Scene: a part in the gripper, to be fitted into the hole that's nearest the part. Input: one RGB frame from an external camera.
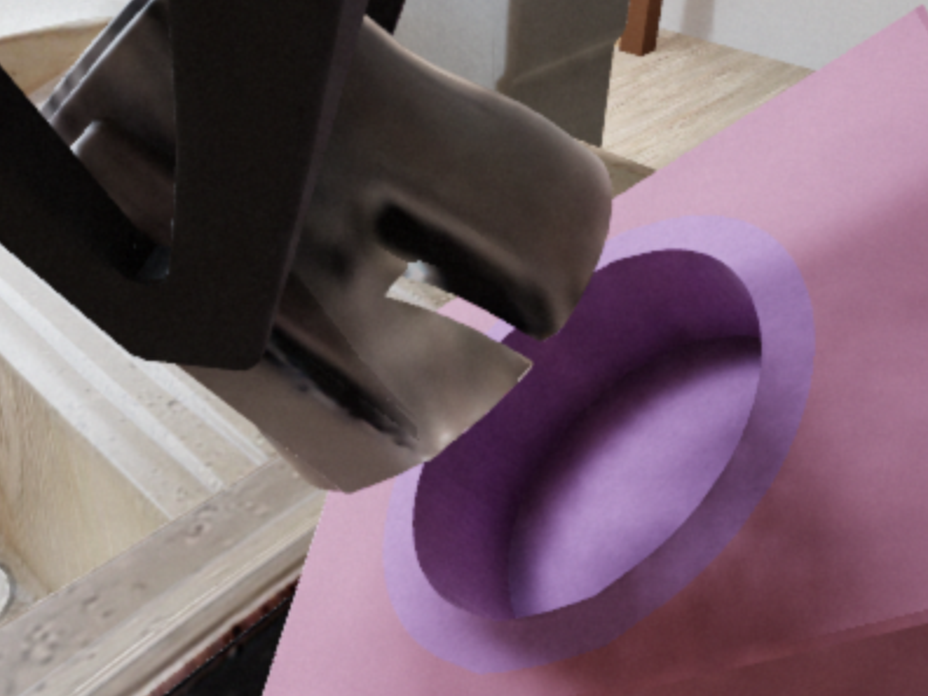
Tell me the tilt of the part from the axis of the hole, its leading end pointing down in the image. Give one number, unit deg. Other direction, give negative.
0

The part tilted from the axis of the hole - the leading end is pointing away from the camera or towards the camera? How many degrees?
Away, 1°

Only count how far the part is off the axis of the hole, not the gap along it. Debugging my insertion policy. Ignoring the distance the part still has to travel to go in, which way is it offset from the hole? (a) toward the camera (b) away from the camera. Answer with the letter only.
b

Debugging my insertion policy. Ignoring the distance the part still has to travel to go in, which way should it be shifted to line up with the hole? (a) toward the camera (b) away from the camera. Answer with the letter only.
a
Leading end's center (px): (441, 314)
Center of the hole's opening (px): (564, 417)
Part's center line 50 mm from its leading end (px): (165, 74)
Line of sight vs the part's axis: 66°
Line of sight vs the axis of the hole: 56°
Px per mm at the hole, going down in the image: 6.2
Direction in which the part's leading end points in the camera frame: [0.67, 0.60, 0.44]
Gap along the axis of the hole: 26 mm
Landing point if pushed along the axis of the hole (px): (552, 408)
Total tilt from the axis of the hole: 1°
